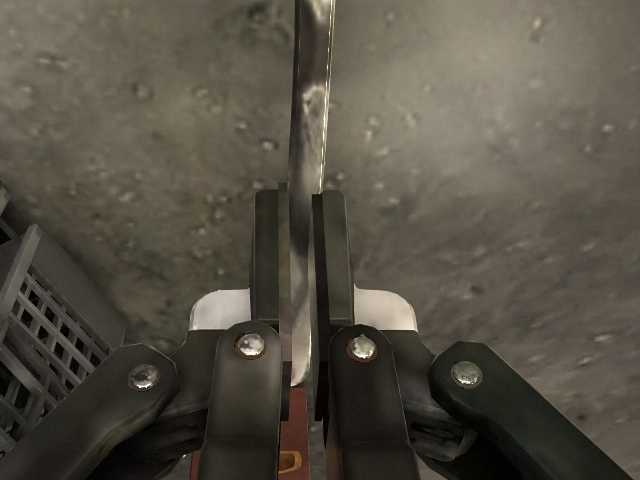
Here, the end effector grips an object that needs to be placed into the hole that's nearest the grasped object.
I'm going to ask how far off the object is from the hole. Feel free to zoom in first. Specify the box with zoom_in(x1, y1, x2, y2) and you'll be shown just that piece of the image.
zoom_in(180, 160, 500, 480)
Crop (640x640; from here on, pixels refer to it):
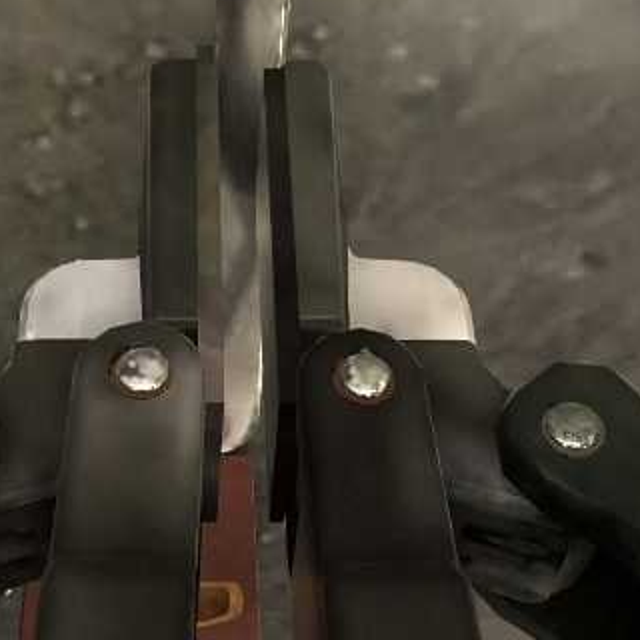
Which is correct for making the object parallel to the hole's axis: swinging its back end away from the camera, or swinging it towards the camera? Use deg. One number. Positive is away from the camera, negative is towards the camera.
12
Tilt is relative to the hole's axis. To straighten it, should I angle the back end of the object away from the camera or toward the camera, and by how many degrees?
Away from the camera, 12 degrees
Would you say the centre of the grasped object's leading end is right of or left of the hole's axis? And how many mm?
5.2 mm right
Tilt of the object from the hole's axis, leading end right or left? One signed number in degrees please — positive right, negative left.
0
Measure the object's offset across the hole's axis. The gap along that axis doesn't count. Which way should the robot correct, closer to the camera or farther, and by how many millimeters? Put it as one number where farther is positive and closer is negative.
-2.6 mm
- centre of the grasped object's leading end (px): [217, 447]
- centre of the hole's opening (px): [176, 605]
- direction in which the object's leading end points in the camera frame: [-0.06, 0.67, 0.74]
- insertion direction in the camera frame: [-0.06, 0.81, 0.58]
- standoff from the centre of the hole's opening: 33.9 mm
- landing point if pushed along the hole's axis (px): [209, 593]
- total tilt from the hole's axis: 12°
